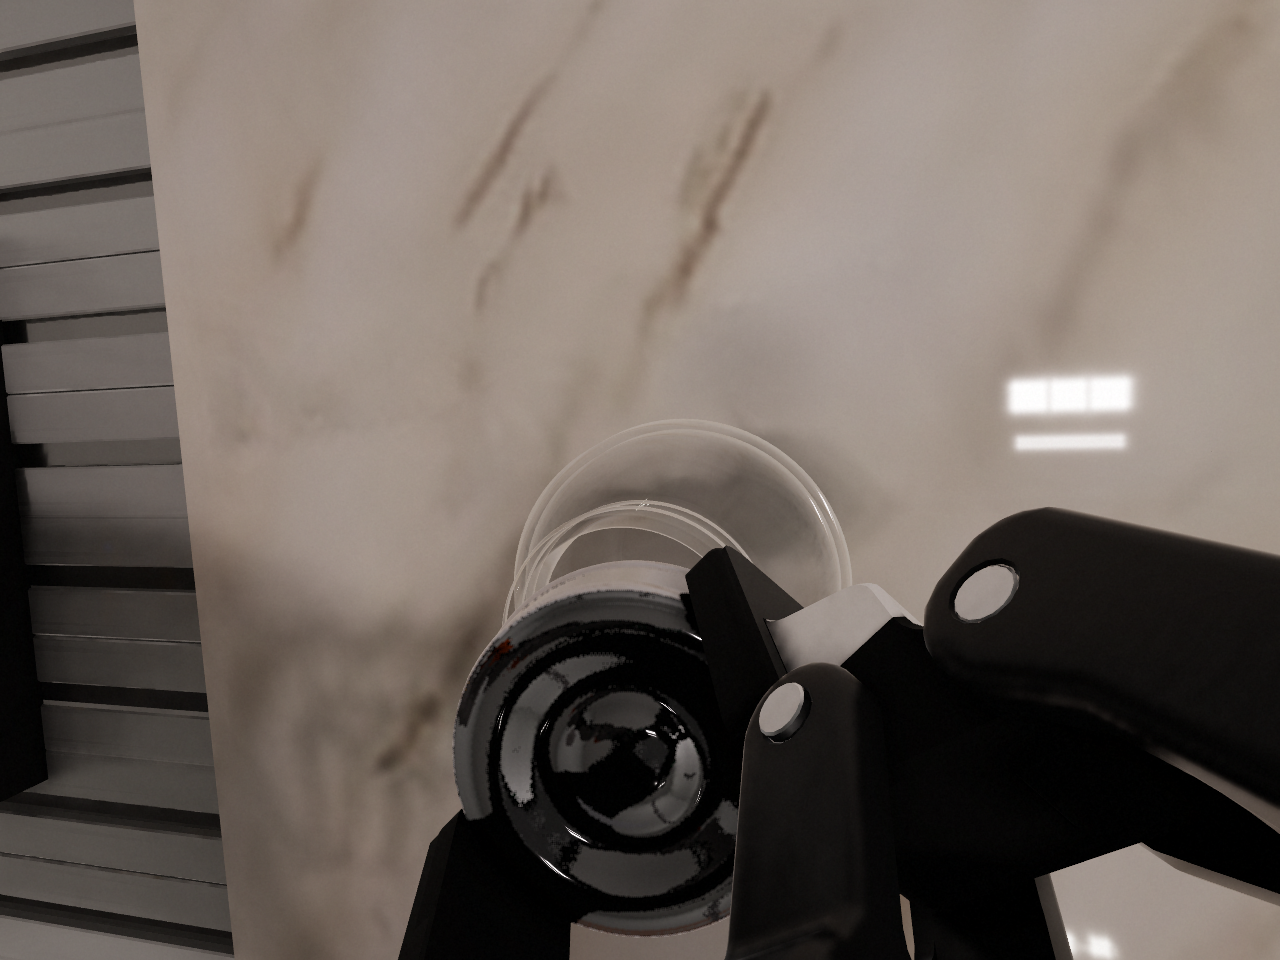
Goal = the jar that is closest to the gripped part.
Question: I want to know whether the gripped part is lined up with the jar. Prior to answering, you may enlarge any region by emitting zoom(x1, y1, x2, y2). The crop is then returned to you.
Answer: zoom(380, 360, 950, 930)
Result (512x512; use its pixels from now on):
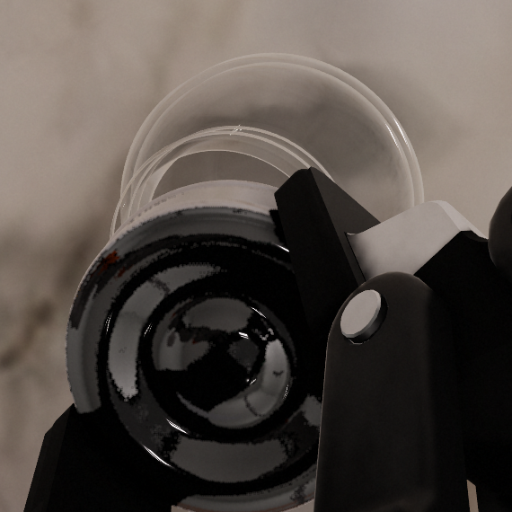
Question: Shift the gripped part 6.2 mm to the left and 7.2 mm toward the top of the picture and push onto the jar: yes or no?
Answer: No. Swing the gripped part's rear end 6 degrees to the left, pivoting on its leading end. Then make that move, and push it straight on.
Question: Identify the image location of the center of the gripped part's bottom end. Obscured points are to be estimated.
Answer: (233, 329)
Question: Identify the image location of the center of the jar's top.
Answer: (220, 260)
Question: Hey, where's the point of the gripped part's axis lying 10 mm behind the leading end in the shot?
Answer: (224, 356)
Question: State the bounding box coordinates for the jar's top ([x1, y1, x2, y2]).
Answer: [107, 137, 343, 379]
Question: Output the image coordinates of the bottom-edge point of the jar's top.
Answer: (220, 378)
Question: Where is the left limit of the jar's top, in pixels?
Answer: (106, 250)
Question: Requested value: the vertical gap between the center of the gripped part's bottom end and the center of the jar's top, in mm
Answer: 13.9
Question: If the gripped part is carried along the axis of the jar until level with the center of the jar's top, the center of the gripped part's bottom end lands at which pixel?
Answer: (252, 299)
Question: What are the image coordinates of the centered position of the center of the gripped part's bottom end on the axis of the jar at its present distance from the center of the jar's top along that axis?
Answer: (199, 285)
